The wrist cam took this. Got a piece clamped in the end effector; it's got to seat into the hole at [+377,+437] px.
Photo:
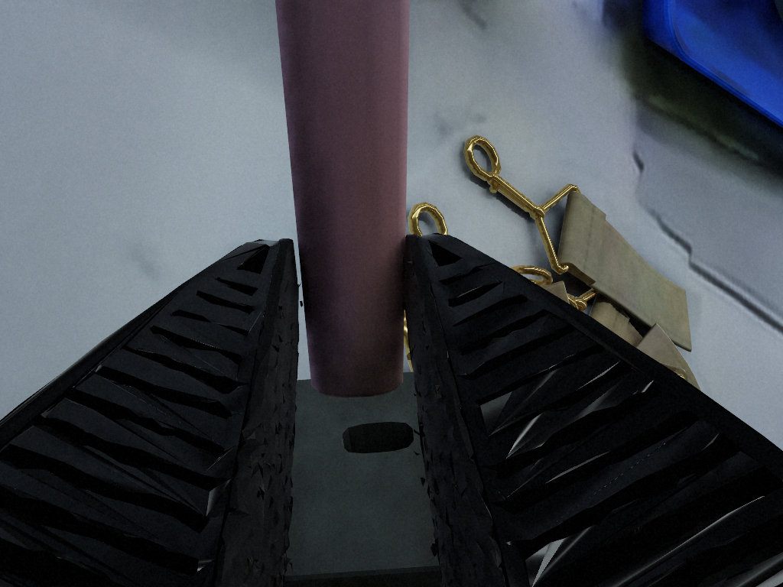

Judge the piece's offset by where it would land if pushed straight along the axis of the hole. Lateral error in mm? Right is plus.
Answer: -2.1 mm
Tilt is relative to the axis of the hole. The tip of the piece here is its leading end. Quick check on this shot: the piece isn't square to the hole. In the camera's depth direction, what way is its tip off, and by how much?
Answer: Toward the camera, 1.9°
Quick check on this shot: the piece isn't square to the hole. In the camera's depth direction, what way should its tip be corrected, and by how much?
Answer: Away from the camera, 1.9°
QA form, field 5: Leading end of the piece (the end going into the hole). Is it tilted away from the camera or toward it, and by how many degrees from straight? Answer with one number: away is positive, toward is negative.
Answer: -1.9°
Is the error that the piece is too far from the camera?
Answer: No
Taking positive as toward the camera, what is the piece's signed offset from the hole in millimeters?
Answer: +16.6 mm
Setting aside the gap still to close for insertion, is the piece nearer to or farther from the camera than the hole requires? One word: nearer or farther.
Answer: nearer
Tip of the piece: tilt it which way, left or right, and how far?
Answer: 3.7° to the right
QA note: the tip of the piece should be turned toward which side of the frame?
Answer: Right
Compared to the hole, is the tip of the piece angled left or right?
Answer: Left.
